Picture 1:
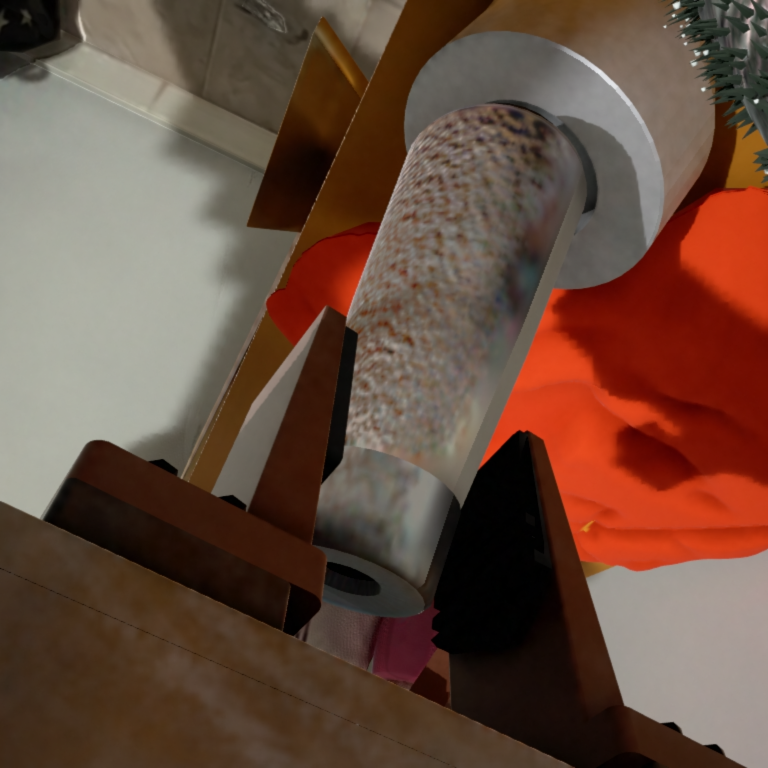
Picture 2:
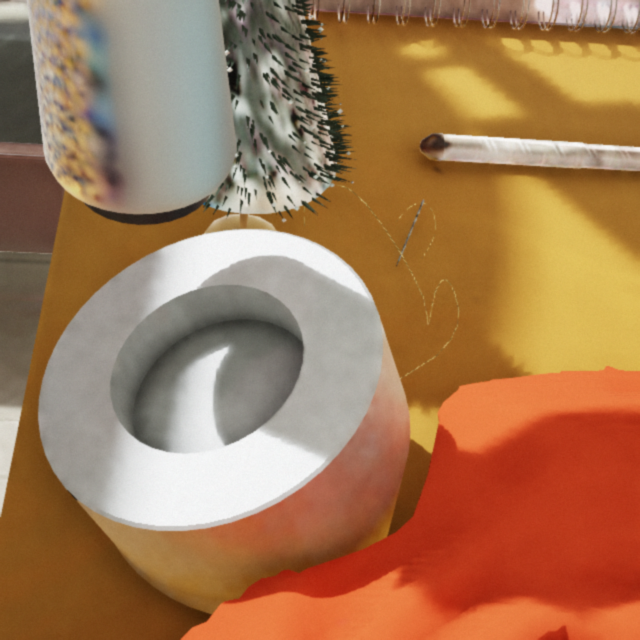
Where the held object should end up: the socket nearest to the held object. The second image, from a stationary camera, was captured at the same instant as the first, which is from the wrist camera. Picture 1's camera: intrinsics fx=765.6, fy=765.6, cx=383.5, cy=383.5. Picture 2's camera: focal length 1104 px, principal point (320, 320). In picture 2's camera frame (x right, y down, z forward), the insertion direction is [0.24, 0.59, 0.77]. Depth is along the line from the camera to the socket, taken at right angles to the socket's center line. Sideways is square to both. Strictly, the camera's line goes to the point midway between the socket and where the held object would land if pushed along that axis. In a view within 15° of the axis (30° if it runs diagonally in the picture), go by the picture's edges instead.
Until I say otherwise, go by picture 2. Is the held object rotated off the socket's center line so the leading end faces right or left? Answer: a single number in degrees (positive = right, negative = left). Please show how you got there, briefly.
Leading end at (145, 181)
30 mm back along its center line: (133, 71)
If it were straight, that would be at (94, 84)
The difference has a component of 40.4 px right
At about 4.74 px/mm, that's 40.4 / 4.74 = 8.5 mm
Its rear end leans asin(8.5 / 30) = 16° that way, so its leading end points left
Final answer: -16
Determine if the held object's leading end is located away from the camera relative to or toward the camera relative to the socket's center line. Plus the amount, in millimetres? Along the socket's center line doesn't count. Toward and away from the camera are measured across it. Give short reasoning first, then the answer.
Picture 2: leading end at (145, 181), socket at (205, 364)
Picture 1: leading end at (503, 159), socket at (521, 175)
Let g be the gap along the axis, d the offset away from picture 2's camera, and s the offset to the right in picture 2
s ≈ 8.1 mm
In picture 2 it looks 43.8 mm out along the axis: 0.64 g + 0.77 d - 0.02 s = 43.8
In picture 1 it looks 0.0 mm out along the axis: 0.69 g - 0.65 d - 0.31 s = 0.0
Solving: g = 32.2 mm, d = 30.3 mm
Final answer: Away, 30.3 mm
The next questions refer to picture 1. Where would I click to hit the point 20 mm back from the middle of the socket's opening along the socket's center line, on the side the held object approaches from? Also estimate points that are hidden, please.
(487, 213)
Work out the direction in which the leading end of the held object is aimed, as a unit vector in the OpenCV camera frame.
[0.32, -0.78, 0.54]
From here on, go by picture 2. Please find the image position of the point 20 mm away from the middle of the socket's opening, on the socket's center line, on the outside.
(177, 314)
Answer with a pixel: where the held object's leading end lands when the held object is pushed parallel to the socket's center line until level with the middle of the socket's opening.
(190, 267)
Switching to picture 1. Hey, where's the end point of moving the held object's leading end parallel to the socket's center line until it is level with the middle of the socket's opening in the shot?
(565, 93)
